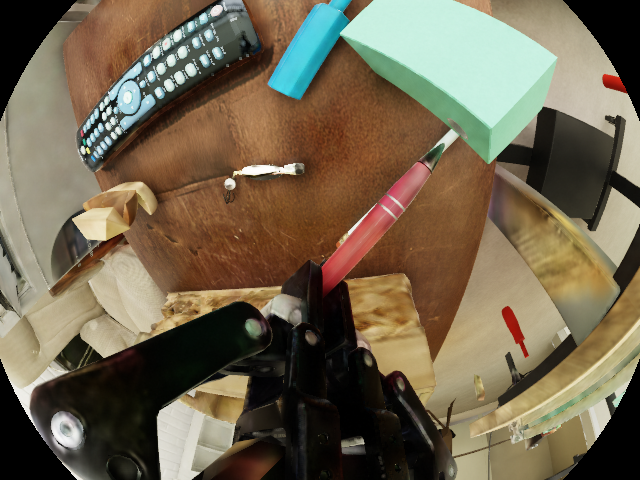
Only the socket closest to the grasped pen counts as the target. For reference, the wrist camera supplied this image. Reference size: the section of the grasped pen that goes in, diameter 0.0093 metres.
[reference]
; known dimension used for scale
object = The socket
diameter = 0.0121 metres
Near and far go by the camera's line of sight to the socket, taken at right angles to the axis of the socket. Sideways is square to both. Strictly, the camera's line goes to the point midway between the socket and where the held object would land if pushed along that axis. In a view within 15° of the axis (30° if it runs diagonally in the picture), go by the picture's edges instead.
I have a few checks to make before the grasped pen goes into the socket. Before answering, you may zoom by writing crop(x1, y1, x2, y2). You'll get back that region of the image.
crop(400, 100, 500, 200)
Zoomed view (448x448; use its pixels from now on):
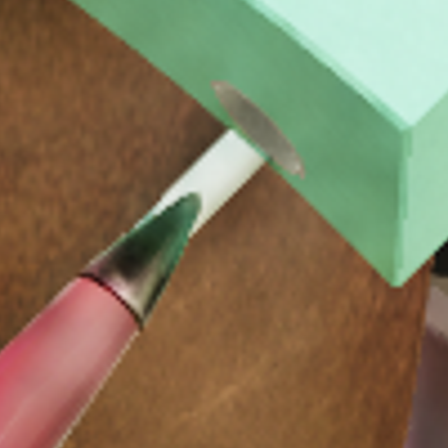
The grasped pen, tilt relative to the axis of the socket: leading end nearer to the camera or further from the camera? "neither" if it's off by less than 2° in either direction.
further
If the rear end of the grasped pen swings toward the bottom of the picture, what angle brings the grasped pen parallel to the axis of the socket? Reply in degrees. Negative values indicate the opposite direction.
-5
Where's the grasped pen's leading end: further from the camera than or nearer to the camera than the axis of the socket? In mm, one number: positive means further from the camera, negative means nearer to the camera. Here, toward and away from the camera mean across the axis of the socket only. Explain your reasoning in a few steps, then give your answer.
Leading end at (201, 190), socket at (258, 127)
Gap along the axis ≈ 10.4 mm
Pushed straight in, it lands at (268, 124)
Its miss has a component of 10.1 px nearer to the camera
Scale that way ≈ 2.13 px/mm
Offset = 10.1 / 2.13 = 4.7 mm
Answer: -4.7
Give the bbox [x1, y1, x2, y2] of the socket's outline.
[216, 84, 300, 170]
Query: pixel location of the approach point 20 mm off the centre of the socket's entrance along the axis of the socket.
(132, 251)
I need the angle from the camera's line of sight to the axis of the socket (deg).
76°
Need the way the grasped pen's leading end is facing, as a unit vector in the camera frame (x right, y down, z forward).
[0.64, -0.74, -0.20]
